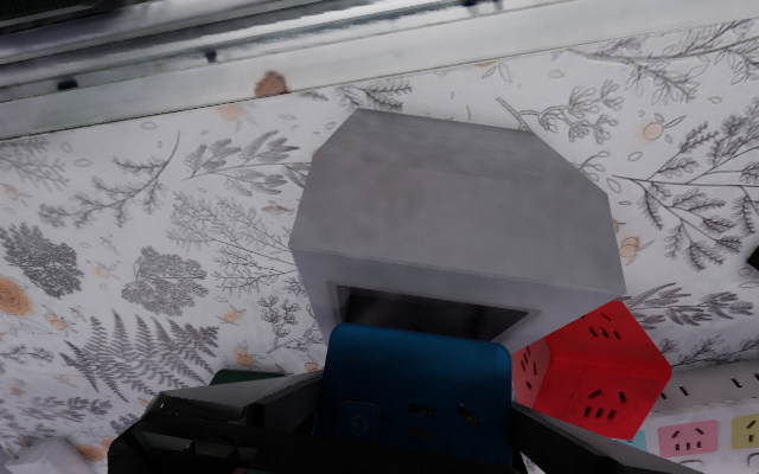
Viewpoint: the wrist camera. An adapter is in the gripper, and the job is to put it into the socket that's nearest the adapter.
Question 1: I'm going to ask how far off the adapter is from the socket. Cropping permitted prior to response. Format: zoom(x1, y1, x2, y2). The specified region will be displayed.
zoom(330, 124, 680, 474)
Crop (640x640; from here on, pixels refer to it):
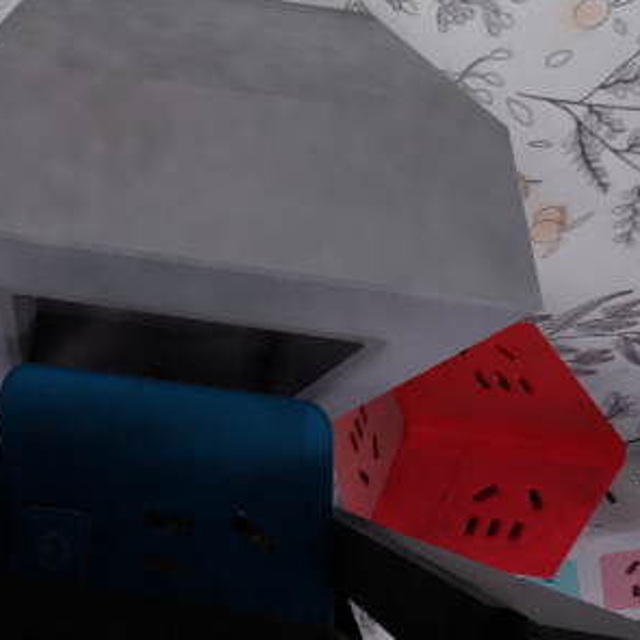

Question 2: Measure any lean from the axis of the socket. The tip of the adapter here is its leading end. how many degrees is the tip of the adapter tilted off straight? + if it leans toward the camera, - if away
+8°

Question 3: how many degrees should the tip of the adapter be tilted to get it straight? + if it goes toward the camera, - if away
-8°

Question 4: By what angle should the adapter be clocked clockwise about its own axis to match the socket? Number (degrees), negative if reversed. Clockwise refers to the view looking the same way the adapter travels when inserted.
3

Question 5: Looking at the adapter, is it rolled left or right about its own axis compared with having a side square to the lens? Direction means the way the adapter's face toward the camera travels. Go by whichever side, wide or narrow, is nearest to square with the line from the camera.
Right

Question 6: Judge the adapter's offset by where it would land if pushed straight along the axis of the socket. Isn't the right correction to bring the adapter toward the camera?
Yes

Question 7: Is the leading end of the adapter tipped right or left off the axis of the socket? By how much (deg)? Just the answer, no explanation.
Right, 1°

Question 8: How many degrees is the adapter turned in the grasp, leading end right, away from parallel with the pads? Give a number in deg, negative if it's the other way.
0
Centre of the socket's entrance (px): (163, 365)
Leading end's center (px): (156, 395)
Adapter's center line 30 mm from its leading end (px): (141, 546)
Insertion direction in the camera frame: [0.13, -0.87, 0.48]
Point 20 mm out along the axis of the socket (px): (155, 460)
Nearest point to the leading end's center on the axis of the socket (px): (161, 392)
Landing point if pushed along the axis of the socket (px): (159, 368)
